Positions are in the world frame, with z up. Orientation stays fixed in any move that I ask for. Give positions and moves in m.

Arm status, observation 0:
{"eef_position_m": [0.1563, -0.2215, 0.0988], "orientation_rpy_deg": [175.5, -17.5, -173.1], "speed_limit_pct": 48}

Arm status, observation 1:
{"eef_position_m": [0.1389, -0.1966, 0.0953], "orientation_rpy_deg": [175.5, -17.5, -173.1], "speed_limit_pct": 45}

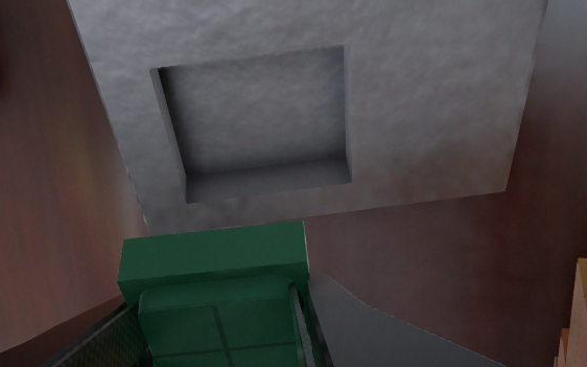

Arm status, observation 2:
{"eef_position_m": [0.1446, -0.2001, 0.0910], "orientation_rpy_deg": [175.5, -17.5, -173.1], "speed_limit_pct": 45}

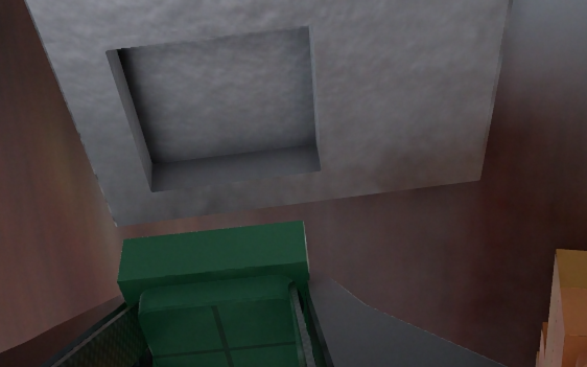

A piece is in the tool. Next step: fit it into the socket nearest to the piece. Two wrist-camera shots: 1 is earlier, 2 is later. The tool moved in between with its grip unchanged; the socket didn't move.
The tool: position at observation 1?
[0.1389, -0.1966, 0.0953]
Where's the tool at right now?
[0.1446, -0.2001, 0.0910]
